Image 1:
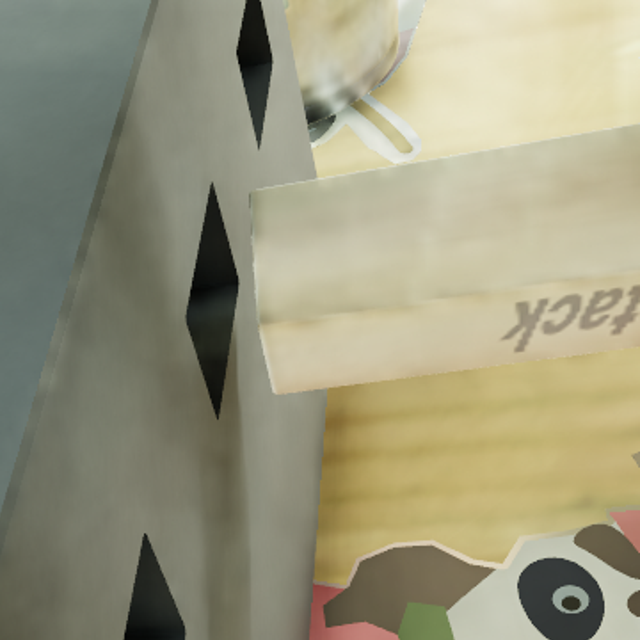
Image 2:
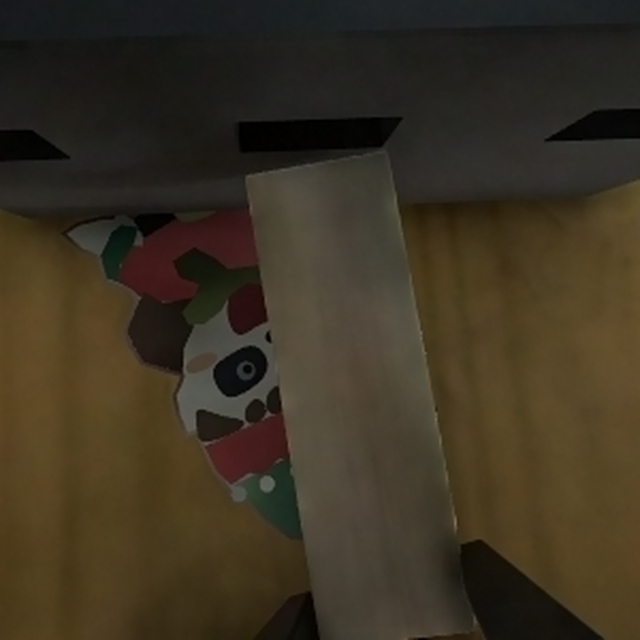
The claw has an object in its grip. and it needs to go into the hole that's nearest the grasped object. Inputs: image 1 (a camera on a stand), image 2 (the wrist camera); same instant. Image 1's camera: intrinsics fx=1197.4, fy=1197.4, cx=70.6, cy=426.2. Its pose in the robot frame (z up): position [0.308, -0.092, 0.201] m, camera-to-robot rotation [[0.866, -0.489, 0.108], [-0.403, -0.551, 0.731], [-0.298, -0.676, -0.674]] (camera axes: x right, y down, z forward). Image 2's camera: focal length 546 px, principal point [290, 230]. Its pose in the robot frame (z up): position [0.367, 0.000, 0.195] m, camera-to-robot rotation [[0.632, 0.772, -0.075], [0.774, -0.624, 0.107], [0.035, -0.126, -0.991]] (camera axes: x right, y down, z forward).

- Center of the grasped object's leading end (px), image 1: [260, 291]
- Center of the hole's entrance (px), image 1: [214, 298]
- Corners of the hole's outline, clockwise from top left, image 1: [211, 178], [239, 282], [218, 422], [185, 318]
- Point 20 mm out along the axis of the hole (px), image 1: [370, 282]
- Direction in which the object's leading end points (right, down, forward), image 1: [-0.96, 0.13, 0.24]
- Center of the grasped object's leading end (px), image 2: [316, 169]
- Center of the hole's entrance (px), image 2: [314, 136]
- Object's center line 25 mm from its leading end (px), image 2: [341, 311]
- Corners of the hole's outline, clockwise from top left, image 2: [232, 122], [404, 116], [381, 147], [239, 152]
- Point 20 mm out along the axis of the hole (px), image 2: [320, 248]
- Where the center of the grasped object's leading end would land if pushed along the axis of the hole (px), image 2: [315, 135]
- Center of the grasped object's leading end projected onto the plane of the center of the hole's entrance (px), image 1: [214, 296]
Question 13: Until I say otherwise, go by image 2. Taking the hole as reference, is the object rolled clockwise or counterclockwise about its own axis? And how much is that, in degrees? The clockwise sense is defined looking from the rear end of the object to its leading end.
7° counterclockwise
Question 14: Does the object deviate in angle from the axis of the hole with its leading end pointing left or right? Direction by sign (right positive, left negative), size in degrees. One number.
-7
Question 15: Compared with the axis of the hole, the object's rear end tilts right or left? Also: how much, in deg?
7° right
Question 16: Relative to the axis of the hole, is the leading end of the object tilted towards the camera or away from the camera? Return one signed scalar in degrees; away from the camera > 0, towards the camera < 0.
-3
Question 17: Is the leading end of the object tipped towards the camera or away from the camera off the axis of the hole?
Towards
